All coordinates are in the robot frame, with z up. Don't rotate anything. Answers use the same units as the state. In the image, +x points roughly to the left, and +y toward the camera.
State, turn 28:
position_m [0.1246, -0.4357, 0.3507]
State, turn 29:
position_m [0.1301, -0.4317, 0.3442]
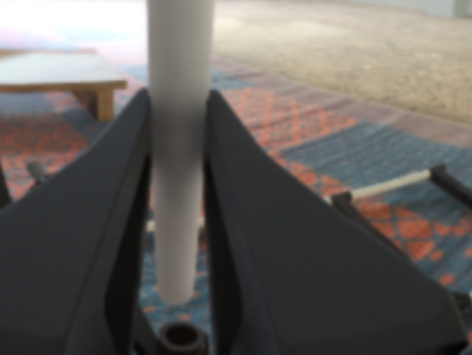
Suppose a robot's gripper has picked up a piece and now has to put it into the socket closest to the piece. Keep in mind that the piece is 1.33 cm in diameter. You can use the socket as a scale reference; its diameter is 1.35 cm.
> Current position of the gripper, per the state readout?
[0.1301, -0.4317, 0.3442]
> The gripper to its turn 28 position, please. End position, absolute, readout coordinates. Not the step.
[0.1246, -0.4357, 0.3507]
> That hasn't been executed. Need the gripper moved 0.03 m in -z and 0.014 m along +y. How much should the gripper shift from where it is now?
[0.0000, 0.0140, -0.0300]
